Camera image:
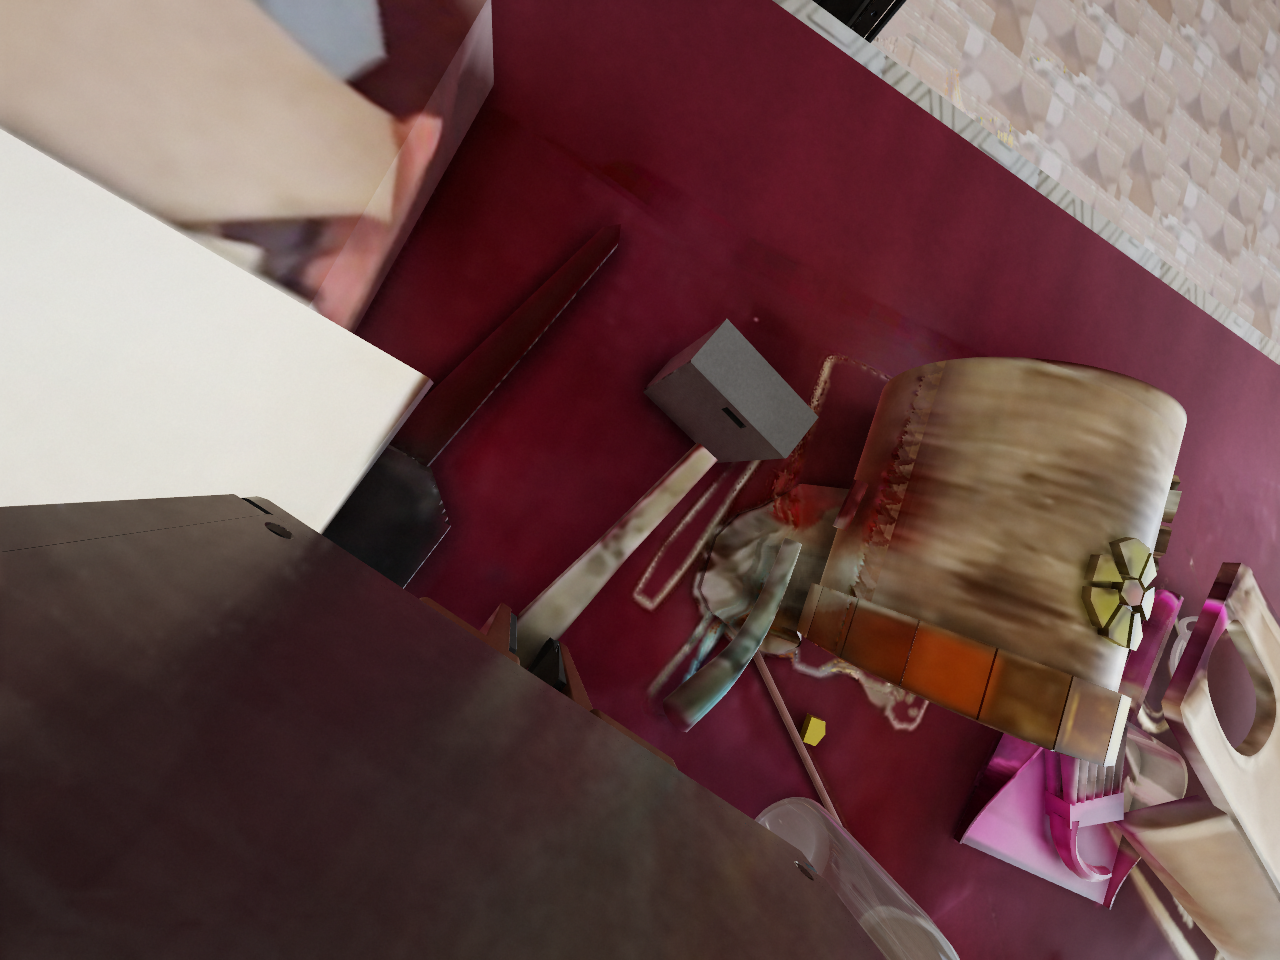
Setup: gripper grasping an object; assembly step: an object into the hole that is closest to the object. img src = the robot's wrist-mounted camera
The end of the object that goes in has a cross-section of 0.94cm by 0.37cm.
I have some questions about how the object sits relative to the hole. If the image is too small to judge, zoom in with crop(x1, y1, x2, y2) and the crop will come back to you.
crop(680, 370, 830, 520)
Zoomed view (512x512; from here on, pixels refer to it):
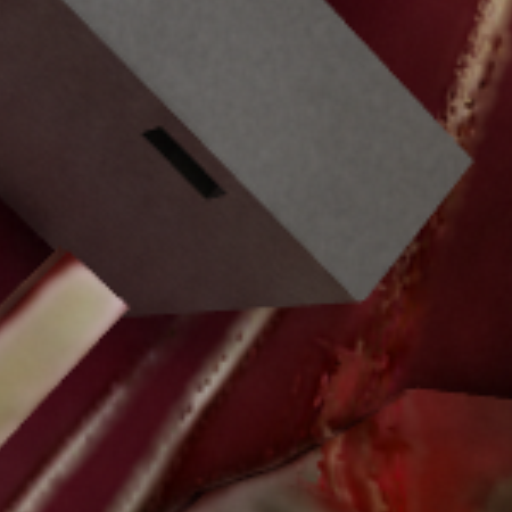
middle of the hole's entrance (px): [184, 163]
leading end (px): [94, 276]
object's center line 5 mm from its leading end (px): [60, 311]
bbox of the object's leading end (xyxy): [60, 244, 128, 307]
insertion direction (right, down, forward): [0.64, -0.75, 0.18]
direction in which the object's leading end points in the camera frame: [0.68, -0.73, -0.08]
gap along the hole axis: 18.7 mm
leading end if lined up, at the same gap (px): [79, 290]
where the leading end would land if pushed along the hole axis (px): [203, 143]
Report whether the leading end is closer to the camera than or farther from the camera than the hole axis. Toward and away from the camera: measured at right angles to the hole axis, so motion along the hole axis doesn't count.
closer
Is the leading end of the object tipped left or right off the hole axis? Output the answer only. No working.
right
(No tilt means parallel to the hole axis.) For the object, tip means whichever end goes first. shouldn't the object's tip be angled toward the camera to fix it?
no
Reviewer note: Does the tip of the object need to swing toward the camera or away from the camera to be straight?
The tip needs to swing 14.5° away from the camera.
